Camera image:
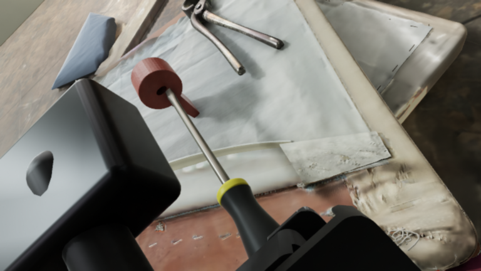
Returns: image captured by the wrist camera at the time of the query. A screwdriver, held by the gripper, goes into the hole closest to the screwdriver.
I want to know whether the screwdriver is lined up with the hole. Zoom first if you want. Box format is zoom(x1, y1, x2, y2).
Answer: zoom(120, 20, 220, 120)
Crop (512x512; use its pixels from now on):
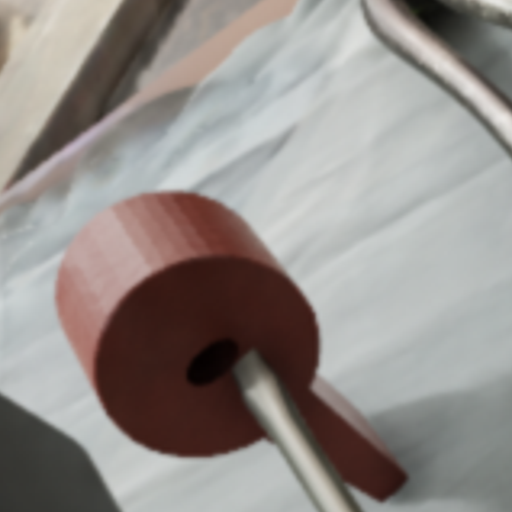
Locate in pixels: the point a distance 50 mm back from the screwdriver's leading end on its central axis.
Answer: (322, 484)
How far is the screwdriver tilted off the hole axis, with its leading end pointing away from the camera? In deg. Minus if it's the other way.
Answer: 1
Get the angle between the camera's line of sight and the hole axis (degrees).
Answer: 34 degrees
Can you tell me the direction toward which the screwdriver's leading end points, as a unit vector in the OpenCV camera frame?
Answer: [-0.49, -0.60, 0.64]
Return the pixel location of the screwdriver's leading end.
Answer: (243, 360)
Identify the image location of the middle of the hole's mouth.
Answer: (212, 362)
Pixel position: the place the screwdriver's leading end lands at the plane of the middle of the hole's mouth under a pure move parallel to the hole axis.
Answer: (238, 354)
